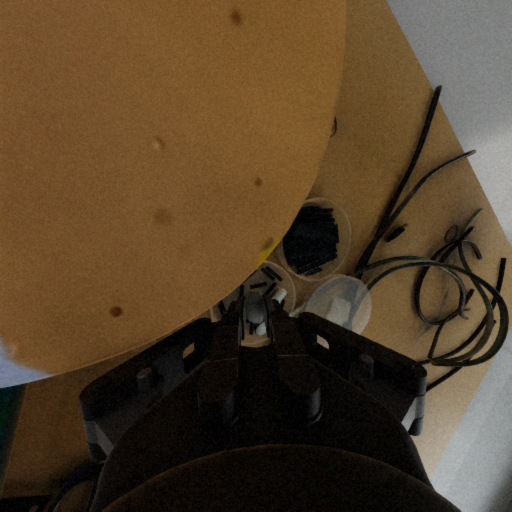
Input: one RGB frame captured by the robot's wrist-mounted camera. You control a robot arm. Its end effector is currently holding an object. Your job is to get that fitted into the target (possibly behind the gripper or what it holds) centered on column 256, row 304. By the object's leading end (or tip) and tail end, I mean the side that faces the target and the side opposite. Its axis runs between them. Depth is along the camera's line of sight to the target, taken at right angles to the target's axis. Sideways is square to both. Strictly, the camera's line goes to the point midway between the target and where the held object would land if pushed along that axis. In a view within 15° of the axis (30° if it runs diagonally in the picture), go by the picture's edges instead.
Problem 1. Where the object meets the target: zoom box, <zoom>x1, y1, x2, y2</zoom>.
<zoom>120, 200, 290, 370</zoom>
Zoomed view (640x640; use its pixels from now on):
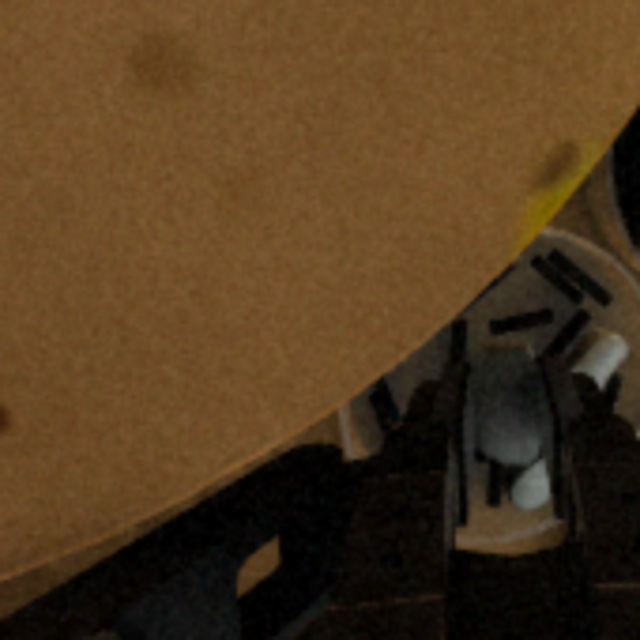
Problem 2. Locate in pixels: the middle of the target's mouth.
(514, 391)
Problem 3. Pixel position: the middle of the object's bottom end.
(504, 396)
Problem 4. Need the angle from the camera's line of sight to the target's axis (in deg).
32
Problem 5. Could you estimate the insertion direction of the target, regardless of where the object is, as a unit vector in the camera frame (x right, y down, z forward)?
[-0.31, -0.16, 0.94]
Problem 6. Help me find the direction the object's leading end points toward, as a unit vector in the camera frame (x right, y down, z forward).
[-0.03, -0.09, 1.00]
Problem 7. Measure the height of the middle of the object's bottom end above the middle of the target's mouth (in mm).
3.4
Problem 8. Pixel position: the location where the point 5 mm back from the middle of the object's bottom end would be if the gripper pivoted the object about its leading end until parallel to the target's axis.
(510, 405)
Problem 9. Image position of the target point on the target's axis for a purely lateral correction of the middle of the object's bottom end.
(518, 397)
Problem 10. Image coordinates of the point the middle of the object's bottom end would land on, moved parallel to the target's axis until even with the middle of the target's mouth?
(501, 390)
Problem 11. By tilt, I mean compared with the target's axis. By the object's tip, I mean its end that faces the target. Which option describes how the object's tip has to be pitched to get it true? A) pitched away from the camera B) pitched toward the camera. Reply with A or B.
B
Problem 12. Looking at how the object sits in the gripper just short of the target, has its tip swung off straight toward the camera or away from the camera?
Its tip has swung 12° away from the camera.
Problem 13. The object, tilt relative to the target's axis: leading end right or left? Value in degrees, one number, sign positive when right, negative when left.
11
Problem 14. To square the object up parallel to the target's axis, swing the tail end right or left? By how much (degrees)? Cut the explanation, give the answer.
11 deg right
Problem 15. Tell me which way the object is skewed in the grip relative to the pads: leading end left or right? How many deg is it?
Can't tell exactly from this view: somewhere between 19 deg left and 14 deg right. A closer look or another angle would help.
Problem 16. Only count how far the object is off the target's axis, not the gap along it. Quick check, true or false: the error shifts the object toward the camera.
True
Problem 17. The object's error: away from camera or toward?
Toward the camera.
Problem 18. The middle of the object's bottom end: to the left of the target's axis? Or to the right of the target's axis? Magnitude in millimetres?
2.9 mm left
